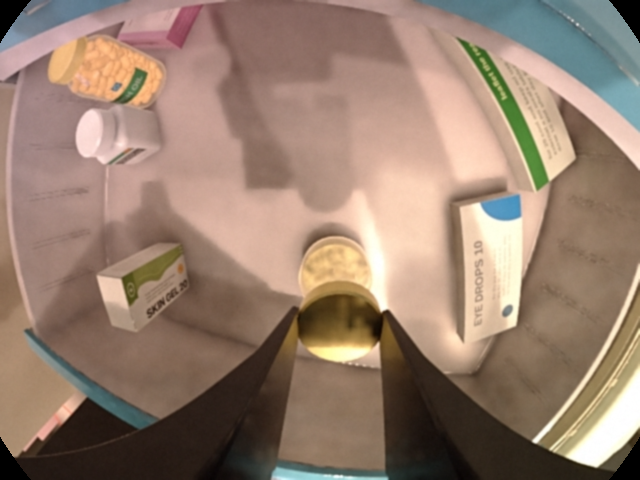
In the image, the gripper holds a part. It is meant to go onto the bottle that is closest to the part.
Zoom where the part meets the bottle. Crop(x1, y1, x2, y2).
crop(250, 220, 430, 400)
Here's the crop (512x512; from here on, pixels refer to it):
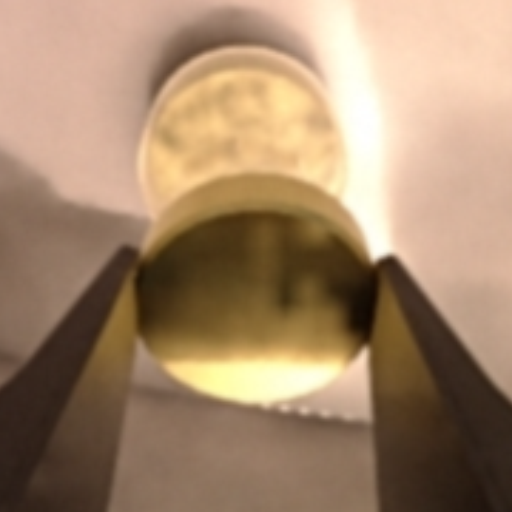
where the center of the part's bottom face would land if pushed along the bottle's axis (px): (254, 199)
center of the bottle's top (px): (243, 221)
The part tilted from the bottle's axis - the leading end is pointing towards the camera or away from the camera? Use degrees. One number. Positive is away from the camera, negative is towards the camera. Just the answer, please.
-1.4
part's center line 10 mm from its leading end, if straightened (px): (256, 312)
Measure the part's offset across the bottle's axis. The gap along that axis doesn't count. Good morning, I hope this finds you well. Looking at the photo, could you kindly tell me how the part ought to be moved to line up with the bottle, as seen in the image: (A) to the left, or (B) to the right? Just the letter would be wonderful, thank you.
A
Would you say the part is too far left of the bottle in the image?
No
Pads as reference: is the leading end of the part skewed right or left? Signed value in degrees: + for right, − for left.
-0.4
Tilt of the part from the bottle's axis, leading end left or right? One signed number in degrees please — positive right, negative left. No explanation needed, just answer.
0.5
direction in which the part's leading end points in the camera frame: [0.07, -0.28, 0.96]
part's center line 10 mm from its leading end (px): (255, 314)
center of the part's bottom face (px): (255, 276)
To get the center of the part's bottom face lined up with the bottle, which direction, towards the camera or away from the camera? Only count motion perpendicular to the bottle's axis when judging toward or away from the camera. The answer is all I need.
away
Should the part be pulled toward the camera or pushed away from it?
pushed
